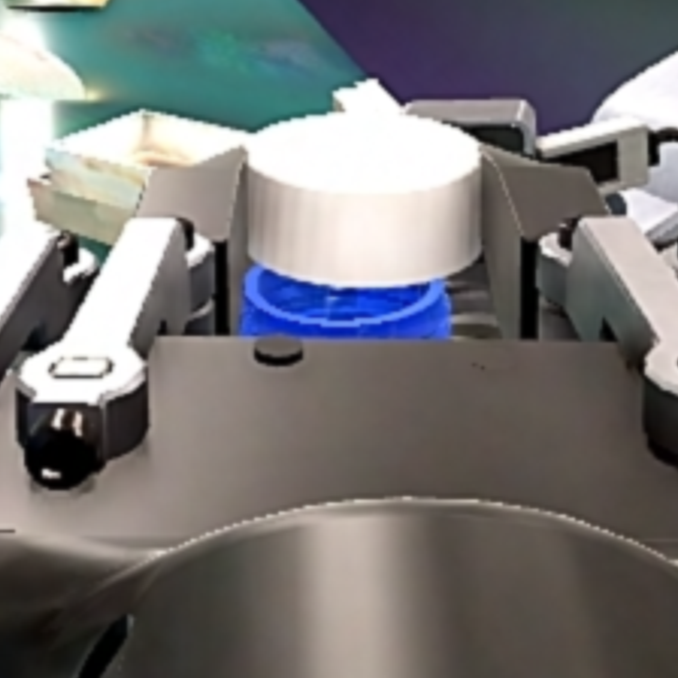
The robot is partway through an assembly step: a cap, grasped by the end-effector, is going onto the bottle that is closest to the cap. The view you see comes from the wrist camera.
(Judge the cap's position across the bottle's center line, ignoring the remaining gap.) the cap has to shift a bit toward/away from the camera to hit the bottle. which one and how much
toward, 6.6 mm

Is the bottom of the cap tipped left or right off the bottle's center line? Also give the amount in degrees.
1° left

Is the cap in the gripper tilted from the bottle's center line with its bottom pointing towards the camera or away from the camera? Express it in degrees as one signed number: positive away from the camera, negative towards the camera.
-1
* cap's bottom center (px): (362, 240)
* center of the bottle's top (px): (343, 281)
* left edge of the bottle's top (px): (241, 282)
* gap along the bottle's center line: 3.6 mm
